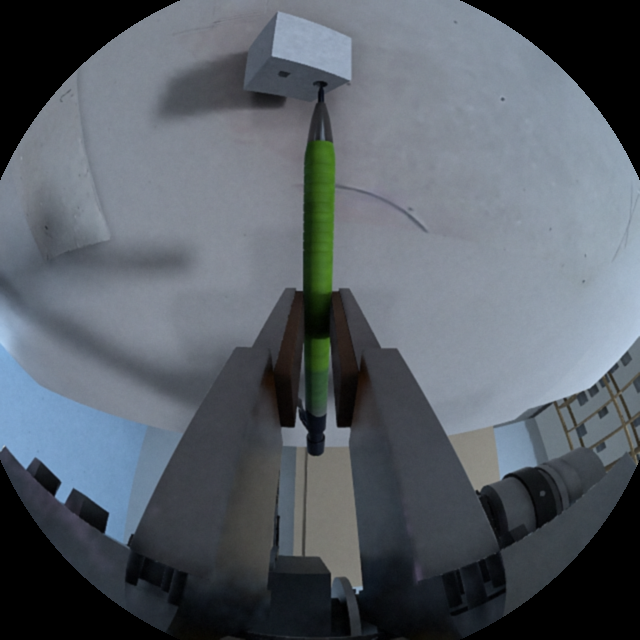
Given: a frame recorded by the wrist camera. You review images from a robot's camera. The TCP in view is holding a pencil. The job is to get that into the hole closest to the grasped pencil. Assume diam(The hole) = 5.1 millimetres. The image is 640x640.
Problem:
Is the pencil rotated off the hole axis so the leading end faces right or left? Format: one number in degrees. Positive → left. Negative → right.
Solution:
0
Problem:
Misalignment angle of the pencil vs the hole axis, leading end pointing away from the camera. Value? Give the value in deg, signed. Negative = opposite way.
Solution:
+1
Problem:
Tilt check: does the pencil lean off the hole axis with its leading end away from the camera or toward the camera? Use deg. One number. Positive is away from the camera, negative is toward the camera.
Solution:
+1
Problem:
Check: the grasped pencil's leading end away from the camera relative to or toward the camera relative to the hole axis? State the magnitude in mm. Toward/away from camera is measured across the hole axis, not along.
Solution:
Toward, 4 mm
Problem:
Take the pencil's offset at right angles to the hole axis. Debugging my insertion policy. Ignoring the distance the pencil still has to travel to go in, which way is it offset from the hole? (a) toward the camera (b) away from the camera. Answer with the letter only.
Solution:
a
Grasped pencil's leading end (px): [321, 85]
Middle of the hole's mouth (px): [320, 84]
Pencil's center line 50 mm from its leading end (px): [317, 226]
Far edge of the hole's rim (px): [320, 87]
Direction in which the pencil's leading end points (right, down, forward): [0.02, -0.91, -0.41]
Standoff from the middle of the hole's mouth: 3 mm
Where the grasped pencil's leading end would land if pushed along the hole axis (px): [321, 78]
